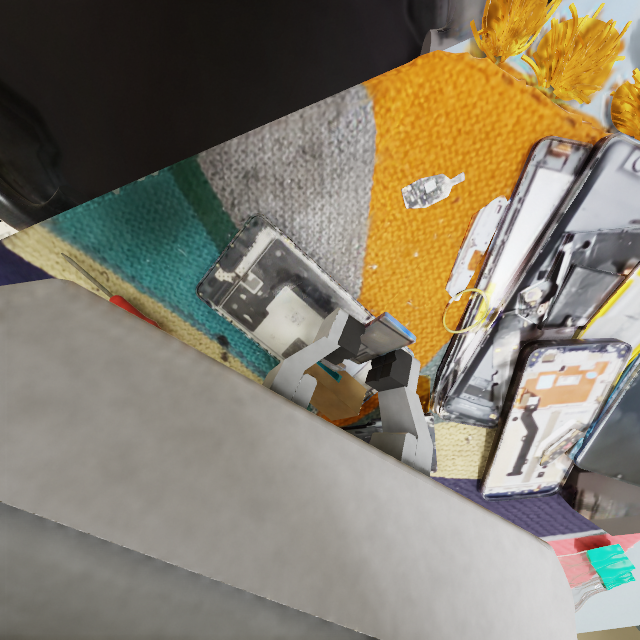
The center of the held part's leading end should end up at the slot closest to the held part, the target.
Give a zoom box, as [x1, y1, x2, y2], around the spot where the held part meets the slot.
[280, 280, 430, 430]
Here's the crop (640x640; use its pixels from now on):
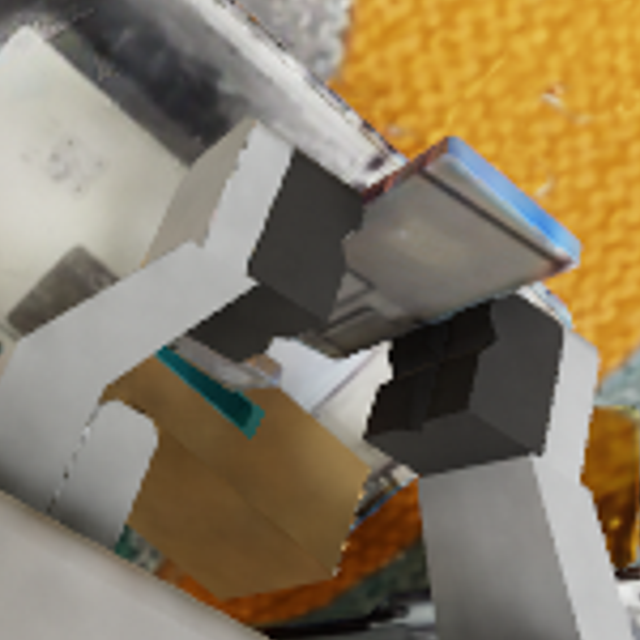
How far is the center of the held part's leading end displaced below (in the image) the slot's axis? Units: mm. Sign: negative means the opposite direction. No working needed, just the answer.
-3.0
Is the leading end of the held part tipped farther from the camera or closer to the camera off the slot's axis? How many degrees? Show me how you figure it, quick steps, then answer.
Leading end at x=196, y=360
50 mm back along its center line: x=415, y=255
If it were straight, that would be at x=461, y=232
The difference has a component of 45.7 px closer to the camera
At about 5.53 px/mm, that's 45.7 / 5.53 = 8.3 mm
Its back end leans asin(8.3 / 50) = 10° that way, so its leading end points farther from the camera
Answer: farther, 10°
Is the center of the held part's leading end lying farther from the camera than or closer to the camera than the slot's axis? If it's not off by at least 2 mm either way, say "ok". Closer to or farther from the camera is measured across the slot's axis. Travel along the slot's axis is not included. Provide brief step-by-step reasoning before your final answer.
Leading end at x=196, y=360, slot at x=204, y=379
Gap along the axis ≈ 4.5 mm
Pushed straight in, it lands at x=179, y=368
Its miss has a component of 18.7 px closer to the camera
Scale that way ≈ 5.22 px/mm
Offset = 18.7 / 5.22 = 3.6 mm
Answer: closer
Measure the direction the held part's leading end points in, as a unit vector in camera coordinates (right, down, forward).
[-0.44, 0.37, 0.82]
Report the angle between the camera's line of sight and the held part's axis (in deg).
31°
